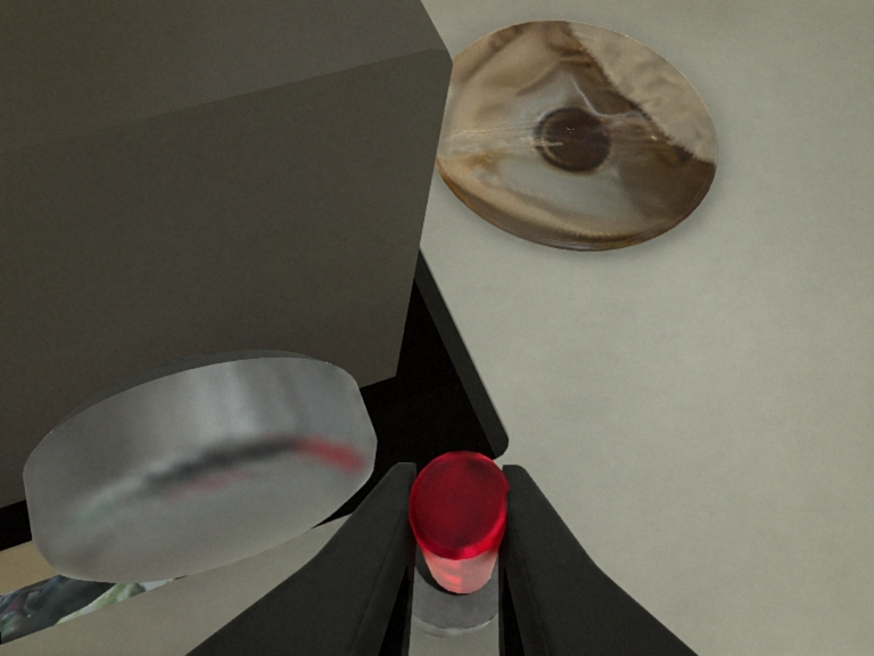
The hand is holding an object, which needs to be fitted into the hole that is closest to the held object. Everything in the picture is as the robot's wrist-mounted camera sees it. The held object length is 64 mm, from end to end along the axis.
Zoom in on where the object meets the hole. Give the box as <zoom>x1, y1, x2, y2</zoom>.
<zoom>360, 420, 590, 650</zoom>
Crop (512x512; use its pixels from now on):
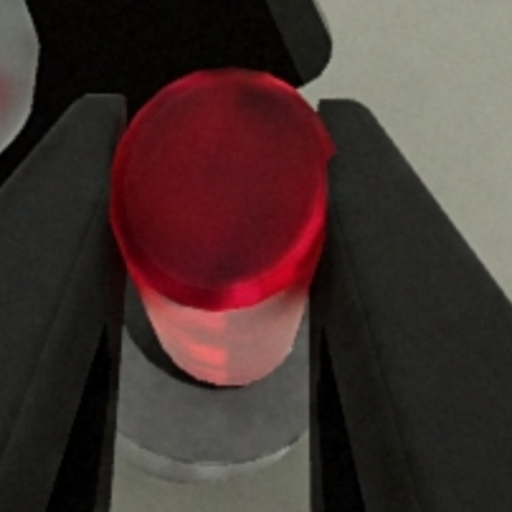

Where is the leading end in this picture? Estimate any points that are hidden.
(225, 314)

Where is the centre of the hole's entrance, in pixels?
(211, 295)

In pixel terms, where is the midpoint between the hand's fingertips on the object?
(219, 168)

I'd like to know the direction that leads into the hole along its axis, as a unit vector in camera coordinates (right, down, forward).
[-0.06, 0.46, 0.89]

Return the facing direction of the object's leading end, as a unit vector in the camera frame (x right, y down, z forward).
[0.07, 0.41, 0.91]

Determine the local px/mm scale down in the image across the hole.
10.5

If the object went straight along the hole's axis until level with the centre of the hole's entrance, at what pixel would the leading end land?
(219, 327)

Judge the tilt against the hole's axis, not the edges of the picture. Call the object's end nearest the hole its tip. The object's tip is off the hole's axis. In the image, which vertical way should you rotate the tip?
Down

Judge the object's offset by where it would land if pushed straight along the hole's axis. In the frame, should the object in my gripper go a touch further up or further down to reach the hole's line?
up

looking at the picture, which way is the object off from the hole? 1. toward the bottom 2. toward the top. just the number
1

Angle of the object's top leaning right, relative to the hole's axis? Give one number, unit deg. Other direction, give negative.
-8

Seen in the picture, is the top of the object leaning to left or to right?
left

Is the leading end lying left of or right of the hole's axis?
Right

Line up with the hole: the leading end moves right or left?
Left
